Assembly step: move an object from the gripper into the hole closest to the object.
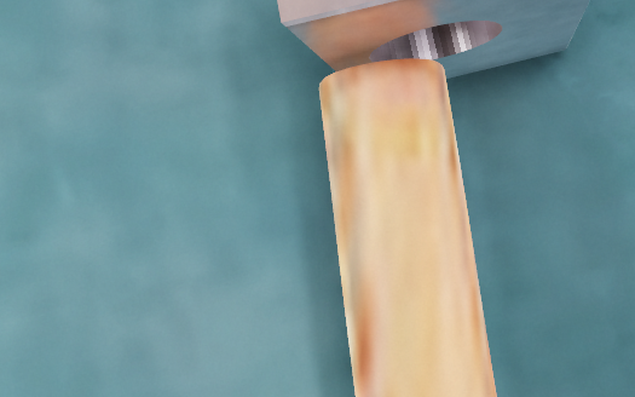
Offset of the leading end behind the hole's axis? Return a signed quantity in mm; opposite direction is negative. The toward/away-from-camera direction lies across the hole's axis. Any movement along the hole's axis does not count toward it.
4
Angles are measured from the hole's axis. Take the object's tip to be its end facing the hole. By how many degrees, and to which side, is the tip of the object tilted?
4° to the right
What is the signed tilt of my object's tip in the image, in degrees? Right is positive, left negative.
4°
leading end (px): (381, 72)
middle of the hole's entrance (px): (436, 44)
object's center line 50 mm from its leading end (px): (417, 324)
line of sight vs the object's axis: 79°
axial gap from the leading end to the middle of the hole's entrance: 2 mm
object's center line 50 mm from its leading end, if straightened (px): (434, 321)
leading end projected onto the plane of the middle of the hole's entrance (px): (379, 62)
